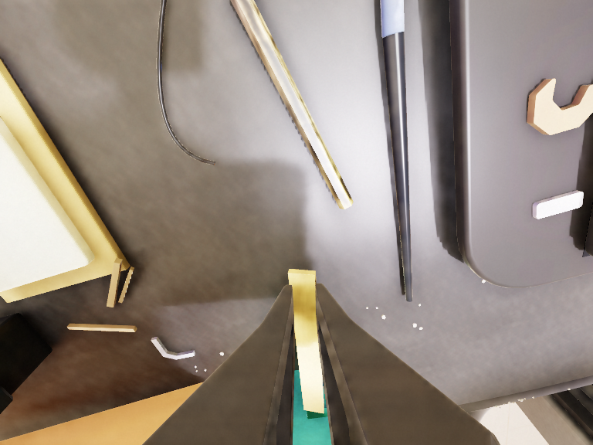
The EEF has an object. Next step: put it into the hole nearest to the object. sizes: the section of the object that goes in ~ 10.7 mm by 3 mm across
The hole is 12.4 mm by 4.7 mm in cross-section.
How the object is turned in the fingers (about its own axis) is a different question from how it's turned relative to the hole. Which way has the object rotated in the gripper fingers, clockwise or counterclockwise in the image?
Clockwise

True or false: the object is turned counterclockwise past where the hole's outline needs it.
False

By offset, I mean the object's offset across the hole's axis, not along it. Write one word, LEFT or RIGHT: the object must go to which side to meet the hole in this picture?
RIGHT

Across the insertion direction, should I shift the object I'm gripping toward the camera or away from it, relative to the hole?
I should shift it away from the camera.

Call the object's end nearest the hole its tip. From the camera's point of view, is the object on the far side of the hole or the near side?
The near side

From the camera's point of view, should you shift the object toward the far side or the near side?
The far side
